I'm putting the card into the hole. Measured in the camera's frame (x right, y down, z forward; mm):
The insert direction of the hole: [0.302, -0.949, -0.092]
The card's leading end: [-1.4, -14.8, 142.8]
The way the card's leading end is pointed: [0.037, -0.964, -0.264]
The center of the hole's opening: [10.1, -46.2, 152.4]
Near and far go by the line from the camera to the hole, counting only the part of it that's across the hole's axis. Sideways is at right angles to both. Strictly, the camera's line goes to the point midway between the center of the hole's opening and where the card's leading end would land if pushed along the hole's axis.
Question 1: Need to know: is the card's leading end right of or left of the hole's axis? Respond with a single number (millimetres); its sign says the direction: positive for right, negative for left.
-2
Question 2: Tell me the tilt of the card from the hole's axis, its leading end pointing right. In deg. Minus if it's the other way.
-15.3
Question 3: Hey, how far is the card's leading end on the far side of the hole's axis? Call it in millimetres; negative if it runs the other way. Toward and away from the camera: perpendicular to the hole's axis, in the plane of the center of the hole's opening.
-13
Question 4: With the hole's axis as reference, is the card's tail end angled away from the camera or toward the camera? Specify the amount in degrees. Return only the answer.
Away, 10.0°
